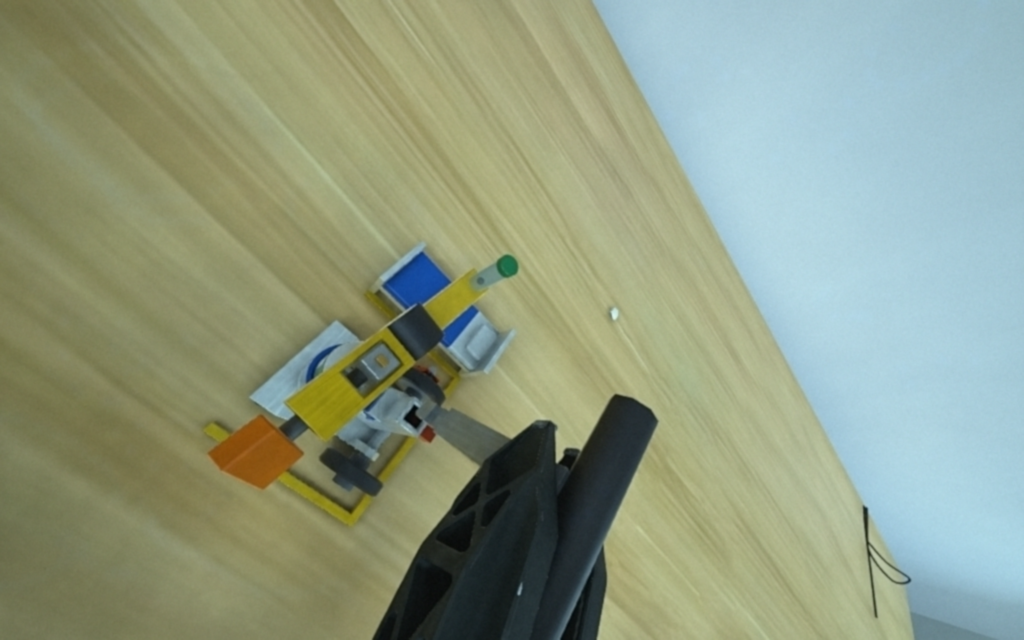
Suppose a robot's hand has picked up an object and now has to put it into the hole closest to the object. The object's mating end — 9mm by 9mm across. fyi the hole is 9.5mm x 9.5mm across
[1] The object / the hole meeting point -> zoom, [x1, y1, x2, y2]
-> [380, 350, 480, 450]
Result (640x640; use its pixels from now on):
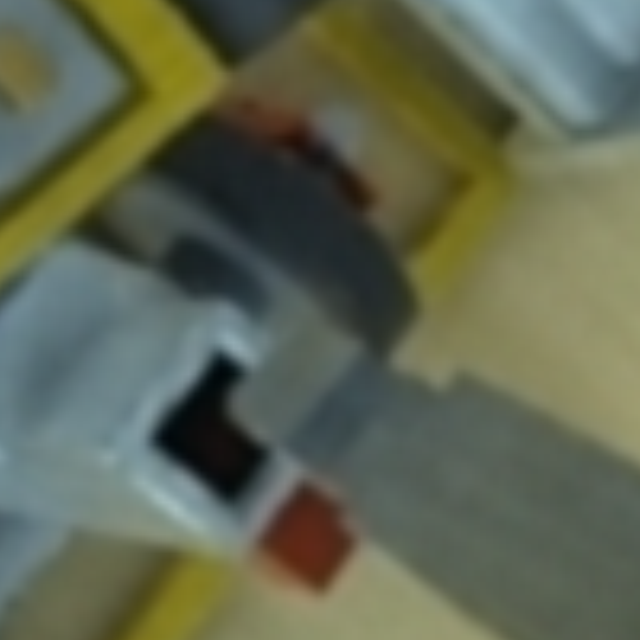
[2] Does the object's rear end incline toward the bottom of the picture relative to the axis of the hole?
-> yes
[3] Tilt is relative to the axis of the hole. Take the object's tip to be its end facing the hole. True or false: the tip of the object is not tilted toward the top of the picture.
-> False
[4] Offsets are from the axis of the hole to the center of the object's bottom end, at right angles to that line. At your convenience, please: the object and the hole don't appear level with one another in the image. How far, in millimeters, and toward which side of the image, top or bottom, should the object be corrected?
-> Toward the bottom, 3.6 mm
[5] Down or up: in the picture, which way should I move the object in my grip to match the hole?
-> down
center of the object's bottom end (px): [286, 382]
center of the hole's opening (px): [230, 427]
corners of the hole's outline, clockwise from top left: [224, 337], [314, 411], [236, 518], [141, 443]
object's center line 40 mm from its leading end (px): [526, 536]
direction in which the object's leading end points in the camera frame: [-0.60, -0.01, 0.80]
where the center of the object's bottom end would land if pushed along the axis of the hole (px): [234, 381]
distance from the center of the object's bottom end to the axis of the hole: 3.6 mm
